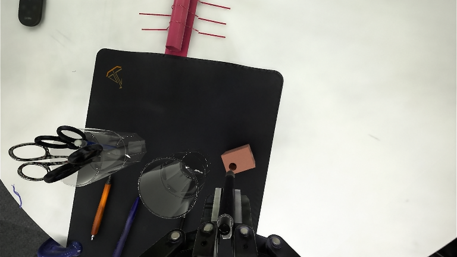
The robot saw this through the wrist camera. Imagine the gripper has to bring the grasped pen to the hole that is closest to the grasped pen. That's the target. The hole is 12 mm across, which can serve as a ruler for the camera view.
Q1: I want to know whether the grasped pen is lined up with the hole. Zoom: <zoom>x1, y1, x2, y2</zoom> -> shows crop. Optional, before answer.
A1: <zoom>180, 120, 280, 220</zoom>
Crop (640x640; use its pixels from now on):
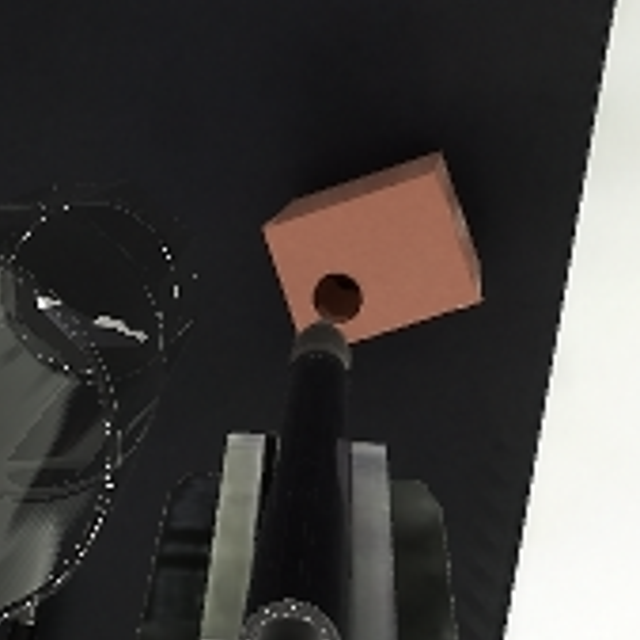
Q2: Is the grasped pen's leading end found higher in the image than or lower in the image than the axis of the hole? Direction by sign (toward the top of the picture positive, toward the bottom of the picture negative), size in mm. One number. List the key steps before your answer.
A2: Leading end at (323, 325), hole at (337, 298)
Gap along the axis ≈ 46.8 mm
Pushed straight in, it lands at (346, 281)
Its miss has a component of 17.2 px toward the top of the picture
Scale that way ≈ 4.23 px/mm
Offset = 17.2 / 4.23 = 4.1 mm
Answer: 4.1
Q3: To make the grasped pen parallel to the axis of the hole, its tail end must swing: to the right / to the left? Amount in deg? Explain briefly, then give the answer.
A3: Leading end at (323, 325)
50 mm back along its center line: (315, 404)
If it were straight, that would be at (286, 398)
The difference has a component of 28.8 px to the right
At about 6.33 px/mm, that's 28.8 / 6.33 = 4.5 mm
Its tail end leans asin(4.5 / 50) = 5° that way, so its leading end points to the left
Answer: left, 5 degrees
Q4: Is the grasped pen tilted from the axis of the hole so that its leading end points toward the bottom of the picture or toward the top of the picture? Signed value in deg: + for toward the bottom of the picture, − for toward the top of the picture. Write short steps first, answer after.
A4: Leading end at (323, 325)
50 mm back along its center line: (315, 404)
If it were straight, that would be at (286, 398)
The difference has a component of 5.9 px toward the bottom of the picture
At about 6.43 px/mm, that's 5.9 / 6.43 = 0.9 mm
Its tail end leans asin(0.9 / 50) = 1° that way, so its leading end points toward the top of the picture
Answer: -1
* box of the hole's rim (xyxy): [312, 273, 362, 323]
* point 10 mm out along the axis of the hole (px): (332, 307)
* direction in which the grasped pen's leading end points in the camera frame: [0.04, -0.02, 1.00]
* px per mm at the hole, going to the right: 4.2
